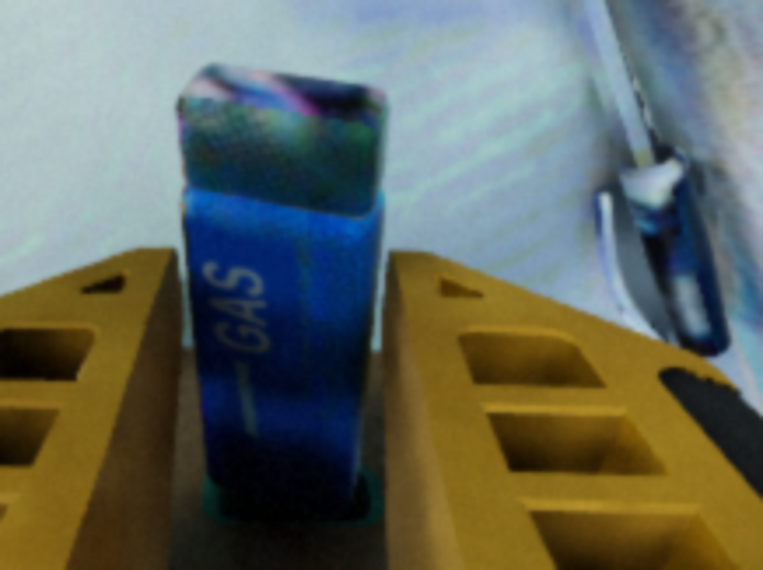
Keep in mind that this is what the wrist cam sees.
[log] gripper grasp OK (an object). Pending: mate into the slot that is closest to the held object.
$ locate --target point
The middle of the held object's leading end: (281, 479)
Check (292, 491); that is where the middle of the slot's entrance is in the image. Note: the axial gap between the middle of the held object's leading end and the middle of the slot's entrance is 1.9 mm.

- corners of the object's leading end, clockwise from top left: (226, 435), (357, 470), (343, 529), (204, 488)
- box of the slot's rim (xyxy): [215, 465, 370, 521]
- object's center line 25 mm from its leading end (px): (282, 369)
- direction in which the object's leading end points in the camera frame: [0.01, 0.81, 0.59]
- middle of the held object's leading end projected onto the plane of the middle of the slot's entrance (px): (281, 490)
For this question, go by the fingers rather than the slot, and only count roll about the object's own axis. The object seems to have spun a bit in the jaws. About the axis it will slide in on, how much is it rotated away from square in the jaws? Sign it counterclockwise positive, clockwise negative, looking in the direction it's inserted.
-15°
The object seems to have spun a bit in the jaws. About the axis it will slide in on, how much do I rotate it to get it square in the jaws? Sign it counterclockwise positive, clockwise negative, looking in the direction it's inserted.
15°
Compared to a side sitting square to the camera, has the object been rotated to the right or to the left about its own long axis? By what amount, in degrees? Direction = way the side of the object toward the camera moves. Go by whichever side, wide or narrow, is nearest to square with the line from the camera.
16° left
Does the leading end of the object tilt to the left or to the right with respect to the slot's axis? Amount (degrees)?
1° right
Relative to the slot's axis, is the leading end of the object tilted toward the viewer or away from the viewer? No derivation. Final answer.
away
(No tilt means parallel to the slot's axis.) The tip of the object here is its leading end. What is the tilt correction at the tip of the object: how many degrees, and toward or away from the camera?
17° toward the camera
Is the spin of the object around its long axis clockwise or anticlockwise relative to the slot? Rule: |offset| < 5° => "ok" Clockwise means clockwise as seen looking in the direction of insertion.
clockwise
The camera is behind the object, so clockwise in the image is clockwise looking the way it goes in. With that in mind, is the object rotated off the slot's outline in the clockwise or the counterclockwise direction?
It's rotated off in the clockwise direction.
